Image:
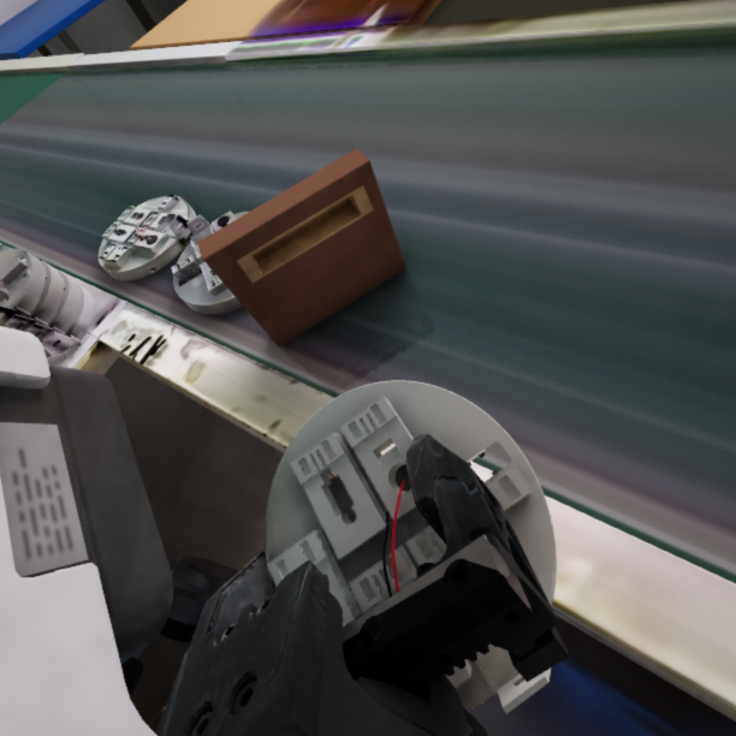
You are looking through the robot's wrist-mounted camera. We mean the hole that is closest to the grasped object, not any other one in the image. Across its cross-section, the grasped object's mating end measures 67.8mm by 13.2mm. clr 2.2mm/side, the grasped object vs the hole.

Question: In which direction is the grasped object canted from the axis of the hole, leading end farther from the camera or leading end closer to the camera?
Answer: Closer

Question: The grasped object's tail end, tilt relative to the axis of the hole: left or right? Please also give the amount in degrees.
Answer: Right, 2°

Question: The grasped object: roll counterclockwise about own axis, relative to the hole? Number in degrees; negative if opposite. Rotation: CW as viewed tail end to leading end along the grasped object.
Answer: 6

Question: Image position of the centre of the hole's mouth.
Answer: [307, 234]

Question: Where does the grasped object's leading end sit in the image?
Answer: [331, 405]

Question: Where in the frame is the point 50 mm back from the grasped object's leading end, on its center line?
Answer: [395, 517]

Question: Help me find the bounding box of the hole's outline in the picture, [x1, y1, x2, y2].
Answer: [249, 194, 361, 274]

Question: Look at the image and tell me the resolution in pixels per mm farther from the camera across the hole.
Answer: 1.3

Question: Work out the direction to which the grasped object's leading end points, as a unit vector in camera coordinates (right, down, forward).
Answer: [-0.50, -0.71, 0.49]

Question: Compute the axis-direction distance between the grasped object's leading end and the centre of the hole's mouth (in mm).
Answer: 110.4 mm

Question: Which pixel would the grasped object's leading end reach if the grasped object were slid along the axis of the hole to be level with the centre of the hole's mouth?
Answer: [257, 258]
